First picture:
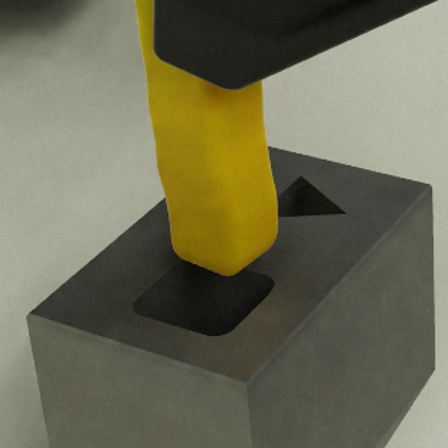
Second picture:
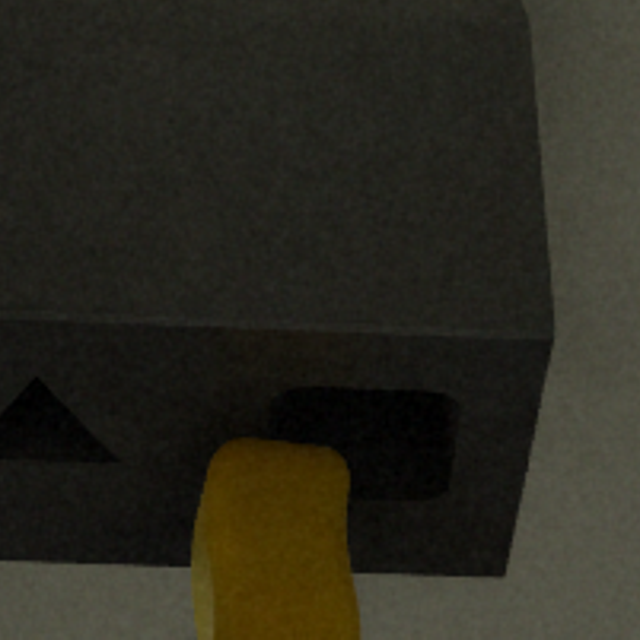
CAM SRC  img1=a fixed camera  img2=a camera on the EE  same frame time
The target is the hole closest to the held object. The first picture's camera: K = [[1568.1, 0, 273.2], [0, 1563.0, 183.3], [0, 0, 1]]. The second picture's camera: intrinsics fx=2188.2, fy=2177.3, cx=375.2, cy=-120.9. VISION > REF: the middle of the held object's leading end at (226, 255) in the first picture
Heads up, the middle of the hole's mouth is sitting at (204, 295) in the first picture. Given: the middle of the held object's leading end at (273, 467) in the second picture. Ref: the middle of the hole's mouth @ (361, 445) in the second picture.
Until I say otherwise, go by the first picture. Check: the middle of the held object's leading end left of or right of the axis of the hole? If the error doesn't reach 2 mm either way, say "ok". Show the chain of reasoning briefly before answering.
Leading end at (226, 255), hole at (204, 295)
Gap along the axis ≈ 1.9 mm
Pushed straight in, it lands at (227, 266)
Its miss has a component of 25.8 px right
Scale that way ≈ 7.22 px/mm
Offset = 25.8 / 7.22 = 3.6 mm
=> right
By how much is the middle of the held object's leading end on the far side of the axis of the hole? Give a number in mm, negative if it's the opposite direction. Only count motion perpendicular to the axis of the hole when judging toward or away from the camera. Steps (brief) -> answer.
The first picture: leading end at (226, 255), hole at (204, 295)
The second picture: leading end at (273, 467), hole at (361, 445)
Let g be the gap along the axis, d the offset away from the first picture's camera, and s the offset to the right in the first picture
s ≈ 3.6 mm
In the first picture it looks 5.2 mm out along the axis: 0.82 g + 0.57 d - 0.01 s = 5.2
In the second picture it looks -7.3 mm across the axis (right is positive): -0.85 d - 0.53 s = -7.3
Solving: g = 2.0 mm, d = 6.3 mm
=> +6.3
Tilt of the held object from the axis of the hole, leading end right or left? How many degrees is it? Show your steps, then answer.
Leading end at (226, 255)
20 mm back along its center line: (211, 131)
If it were straight, that would be at (214, 130)
The difference has a component of 3.0 px left
At about 7.51 px/mm, that's 3.0 / 7.51 = 0.4 mm
Its tail end leans asin(0.4 / 20) = 1° that way, so its leading end points right
=> right, 1 degree
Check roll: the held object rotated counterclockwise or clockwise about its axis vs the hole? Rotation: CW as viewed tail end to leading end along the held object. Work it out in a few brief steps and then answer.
Across its leading end, its midline runs from (196, 244) to (256, 266)
Matched to the hole, that would run from (193, 246) to (259, 264)
So it's rolled about 7° clockwise
=> clockwise
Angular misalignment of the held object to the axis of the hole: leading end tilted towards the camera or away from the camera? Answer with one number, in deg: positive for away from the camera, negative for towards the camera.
0
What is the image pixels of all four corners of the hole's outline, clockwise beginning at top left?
(124, 310), (187, 252), (282, 279), (222, 340)
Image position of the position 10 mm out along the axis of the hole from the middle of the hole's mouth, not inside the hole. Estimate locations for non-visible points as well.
(197, 233)
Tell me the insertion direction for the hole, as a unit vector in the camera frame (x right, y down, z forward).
[0.07, 0.86, 0.51]
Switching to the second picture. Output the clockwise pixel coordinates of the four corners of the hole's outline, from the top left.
(271, 384), (464, 392), (446, 502), (264, 496)
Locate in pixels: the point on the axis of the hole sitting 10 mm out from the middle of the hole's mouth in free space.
(361, 552)
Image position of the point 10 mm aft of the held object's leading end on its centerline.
(271, 577)
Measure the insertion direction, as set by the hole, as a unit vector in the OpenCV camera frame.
[-0.01, -0.66, 0.75]
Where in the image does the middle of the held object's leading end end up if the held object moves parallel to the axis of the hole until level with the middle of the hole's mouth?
(274, 447)
